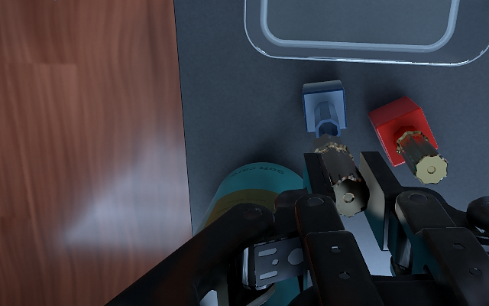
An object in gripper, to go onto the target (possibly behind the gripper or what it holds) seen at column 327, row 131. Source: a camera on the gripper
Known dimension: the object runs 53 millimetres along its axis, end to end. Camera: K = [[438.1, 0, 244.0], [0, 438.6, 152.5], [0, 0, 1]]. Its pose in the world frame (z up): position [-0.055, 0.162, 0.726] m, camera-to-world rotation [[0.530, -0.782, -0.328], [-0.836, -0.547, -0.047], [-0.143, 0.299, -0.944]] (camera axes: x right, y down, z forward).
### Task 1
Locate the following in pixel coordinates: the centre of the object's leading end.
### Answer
(326, 150)

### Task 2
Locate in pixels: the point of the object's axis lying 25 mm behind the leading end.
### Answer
(335, 169)

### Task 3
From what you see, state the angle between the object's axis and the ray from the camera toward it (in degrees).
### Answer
20

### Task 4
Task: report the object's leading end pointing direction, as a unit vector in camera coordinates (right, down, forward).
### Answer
[0.03, -0.32, 0.95]

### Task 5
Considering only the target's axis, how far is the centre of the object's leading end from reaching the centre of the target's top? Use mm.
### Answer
Hard to tell from nearly end-on: roughly 3 to 27 mm. A side view would help.

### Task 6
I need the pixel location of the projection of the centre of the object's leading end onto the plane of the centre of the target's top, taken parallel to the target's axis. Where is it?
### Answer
(325, 138)

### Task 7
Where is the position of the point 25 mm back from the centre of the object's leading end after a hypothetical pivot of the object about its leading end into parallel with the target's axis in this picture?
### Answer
(328, 168)

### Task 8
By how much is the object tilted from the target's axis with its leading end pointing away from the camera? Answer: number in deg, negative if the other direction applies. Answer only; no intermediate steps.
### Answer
-2

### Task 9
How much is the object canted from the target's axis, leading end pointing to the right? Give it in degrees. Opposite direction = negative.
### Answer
-6

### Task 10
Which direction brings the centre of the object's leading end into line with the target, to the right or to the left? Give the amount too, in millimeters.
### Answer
1.7 mm right

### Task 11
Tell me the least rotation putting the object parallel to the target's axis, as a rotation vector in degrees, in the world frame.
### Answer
[-6, -2, 0]

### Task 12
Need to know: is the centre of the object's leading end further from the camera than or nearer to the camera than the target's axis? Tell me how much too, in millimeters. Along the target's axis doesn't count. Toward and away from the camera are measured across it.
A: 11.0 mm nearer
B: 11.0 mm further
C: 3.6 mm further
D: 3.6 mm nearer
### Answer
C

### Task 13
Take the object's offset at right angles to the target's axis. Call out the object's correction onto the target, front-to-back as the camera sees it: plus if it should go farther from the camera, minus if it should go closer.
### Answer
-3.6 mm

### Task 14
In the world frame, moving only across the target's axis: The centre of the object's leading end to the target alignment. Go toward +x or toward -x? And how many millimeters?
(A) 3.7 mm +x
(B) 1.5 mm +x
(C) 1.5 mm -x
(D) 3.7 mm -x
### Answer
A

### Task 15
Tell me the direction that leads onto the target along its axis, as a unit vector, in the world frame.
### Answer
[0.00, 0.00, -1.00]
